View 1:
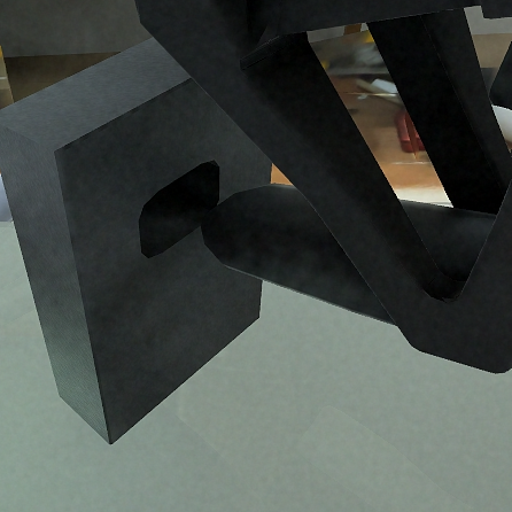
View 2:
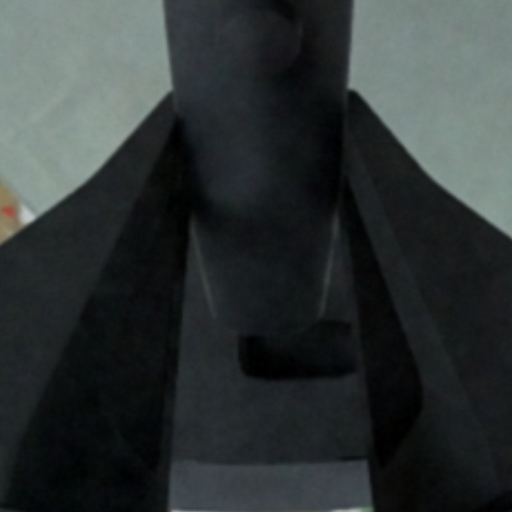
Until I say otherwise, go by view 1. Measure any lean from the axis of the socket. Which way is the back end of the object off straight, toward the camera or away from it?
Toward the camera, by 9°.
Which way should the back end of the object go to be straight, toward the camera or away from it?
Away from the camera, by 9°.
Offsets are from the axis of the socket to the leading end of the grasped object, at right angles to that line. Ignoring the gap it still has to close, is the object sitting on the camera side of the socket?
No
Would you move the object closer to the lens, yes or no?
Yes
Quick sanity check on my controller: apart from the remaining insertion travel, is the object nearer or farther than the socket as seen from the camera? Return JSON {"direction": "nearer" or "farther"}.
{"direction": "farther"}
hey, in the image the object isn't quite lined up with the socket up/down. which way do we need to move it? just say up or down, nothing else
down
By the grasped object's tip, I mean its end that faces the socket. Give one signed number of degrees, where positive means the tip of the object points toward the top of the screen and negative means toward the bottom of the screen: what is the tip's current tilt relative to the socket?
-10
